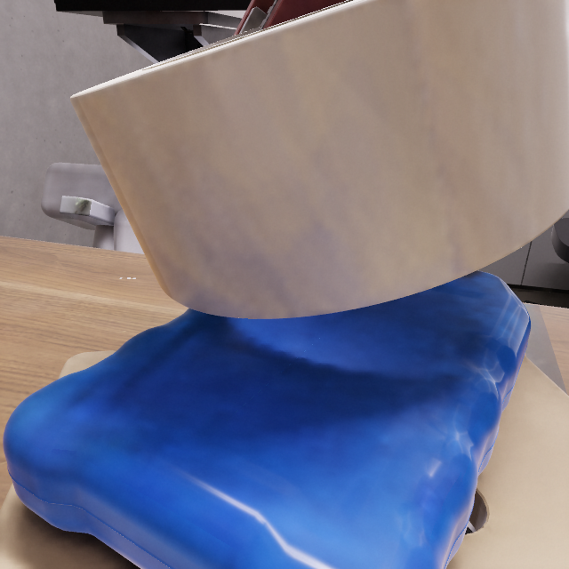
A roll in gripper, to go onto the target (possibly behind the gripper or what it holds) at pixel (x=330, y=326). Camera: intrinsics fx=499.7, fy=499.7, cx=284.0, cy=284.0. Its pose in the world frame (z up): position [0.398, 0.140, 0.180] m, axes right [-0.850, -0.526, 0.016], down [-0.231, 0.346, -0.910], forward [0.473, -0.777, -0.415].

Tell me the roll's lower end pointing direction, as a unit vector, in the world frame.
[-0.23, -0.22, -0.95]

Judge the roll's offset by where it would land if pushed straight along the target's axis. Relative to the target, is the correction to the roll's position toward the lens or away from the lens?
Toward the lens

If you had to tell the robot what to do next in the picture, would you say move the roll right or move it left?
I'd say move it left.

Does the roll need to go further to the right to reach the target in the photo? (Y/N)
N

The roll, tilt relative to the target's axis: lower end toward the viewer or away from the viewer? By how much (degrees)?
away, 6°

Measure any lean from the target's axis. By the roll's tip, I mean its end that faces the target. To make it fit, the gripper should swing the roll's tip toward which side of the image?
Left

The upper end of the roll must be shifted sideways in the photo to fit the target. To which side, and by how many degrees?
Right, 17°

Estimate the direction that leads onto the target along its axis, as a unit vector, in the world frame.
[0.00, 0.00, -1.00]

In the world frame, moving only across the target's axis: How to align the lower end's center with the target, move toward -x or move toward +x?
-x

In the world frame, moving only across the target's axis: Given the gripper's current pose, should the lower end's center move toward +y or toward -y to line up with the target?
+y
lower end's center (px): (352, 197)
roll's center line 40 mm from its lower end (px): (315, 51)
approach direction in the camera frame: [-0.02, 0.91, 0.42]
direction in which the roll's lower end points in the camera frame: [0.29, 0.84, 0.46]
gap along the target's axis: 26.6 mm
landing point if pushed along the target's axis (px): (346, 282)
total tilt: 18°
